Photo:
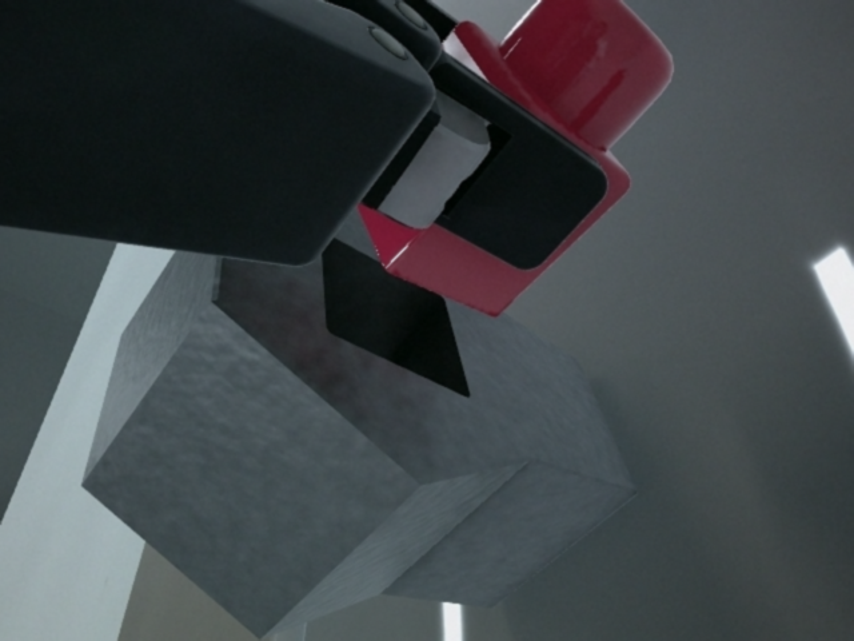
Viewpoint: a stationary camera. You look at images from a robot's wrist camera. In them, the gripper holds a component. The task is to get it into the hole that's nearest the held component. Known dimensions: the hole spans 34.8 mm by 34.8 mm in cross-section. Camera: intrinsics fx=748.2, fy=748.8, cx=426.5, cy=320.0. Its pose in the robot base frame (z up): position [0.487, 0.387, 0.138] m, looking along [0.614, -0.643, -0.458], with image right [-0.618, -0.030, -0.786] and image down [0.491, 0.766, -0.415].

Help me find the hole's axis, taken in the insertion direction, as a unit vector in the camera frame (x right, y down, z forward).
[-0.60, 0.67, 0.43]
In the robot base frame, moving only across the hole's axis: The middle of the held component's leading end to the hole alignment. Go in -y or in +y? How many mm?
2.4 mm +y
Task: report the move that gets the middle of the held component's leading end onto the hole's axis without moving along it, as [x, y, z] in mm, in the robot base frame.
[-0.6, 2.4, -4.6]
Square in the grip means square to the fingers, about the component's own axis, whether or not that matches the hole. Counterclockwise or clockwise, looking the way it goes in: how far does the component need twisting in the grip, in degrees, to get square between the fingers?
clockwise, 11 degrees
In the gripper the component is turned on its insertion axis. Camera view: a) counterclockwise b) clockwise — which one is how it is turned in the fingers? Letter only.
a
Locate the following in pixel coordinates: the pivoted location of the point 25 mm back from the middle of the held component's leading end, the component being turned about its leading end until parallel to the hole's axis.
(498, 147)
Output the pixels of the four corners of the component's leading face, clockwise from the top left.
(338, 166), (444, 221), (497, 319), (384, 272)
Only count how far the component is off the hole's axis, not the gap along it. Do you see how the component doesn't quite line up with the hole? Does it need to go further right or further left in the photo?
It needs to go further right.
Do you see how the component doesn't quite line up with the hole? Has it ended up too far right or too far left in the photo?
It's ended up too far left.
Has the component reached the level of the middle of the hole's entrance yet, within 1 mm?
No
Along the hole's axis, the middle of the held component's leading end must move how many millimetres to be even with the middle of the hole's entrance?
15.3 mm
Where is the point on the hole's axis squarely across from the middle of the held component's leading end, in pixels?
(437, 260)
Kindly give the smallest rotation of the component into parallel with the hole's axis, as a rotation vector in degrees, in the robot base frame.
[-1, 3, 0]
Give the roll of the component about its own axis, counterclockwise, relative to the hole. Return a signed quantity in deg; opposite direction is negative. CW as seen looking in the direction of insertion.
15
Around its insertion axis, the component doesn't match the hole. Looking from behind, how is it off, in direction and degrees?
Counter-clockwise by 15°
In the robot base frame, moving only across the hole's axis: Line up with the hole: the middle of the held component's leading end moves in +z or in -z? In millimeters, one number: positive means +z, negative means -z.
-4.6
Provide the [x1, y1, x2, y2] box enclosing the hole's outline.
[320, 229, 471, 399]
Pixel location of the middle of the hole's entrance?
(393, 311)
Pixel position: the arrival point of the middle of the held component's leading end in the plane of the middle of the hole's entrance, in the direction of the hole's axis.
(374, 295)
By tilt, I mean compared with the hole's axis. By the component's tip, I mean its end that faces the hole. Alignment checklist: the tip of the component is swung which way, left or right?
left
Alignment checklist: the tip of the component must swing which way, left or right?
right
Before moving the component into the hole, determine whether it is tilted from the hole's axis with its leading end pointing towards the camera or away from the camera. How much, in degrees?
1 deg towards
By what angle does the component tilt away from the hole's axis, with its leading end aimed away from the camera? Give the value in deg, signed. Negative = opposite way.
-1
